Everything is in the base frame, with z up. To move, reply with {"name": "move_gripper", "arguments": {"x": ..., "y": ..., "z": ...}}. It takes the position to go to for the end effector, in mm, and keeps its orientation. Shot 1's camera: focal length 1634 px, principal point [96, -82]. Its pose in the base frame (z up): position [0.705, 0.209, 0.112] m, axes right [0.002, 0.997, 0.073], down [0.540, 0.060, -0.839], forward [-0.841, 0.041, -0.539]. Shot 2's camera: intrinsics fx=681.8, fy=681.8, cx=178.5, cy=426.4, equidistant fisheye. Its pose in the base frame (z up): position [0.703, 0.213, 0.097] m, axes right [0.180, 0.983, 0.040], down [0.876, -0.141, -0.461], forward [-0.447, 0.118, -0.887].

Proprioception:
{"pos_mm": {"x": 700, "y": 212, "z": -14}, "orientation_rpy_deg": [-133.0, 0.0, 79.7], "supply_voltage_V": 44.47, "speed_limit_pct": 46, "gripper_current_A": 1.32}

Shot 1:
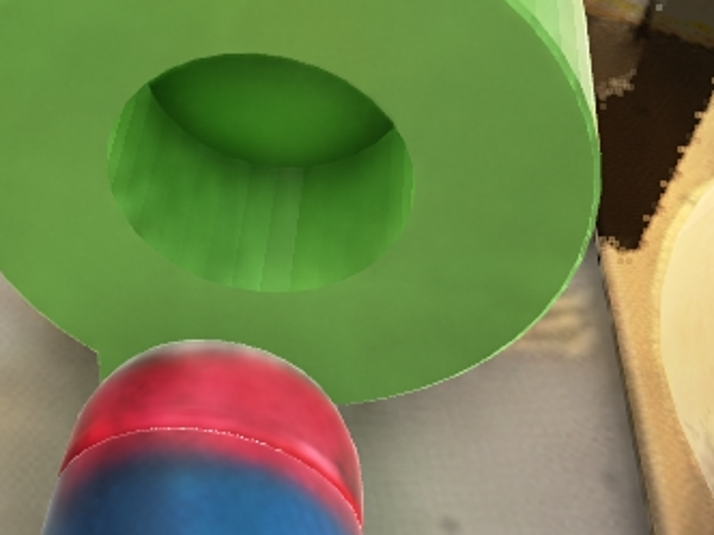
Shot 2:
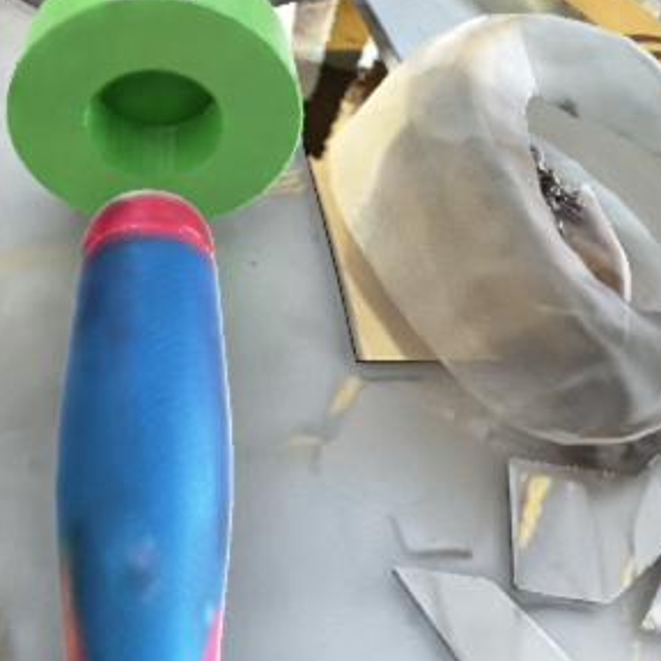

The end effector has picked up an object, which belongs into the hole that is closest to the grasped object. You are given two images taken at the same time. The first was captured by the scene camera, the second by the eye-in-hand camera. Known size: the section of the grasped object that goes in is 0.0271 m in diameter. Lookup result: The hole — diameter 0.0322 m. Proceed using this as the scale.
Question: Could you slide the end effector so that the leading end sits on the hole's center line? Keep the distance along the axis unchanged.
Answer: {"name": "move_gripper", "arguments": {"x": 700, "y": 212, "z": -12}}
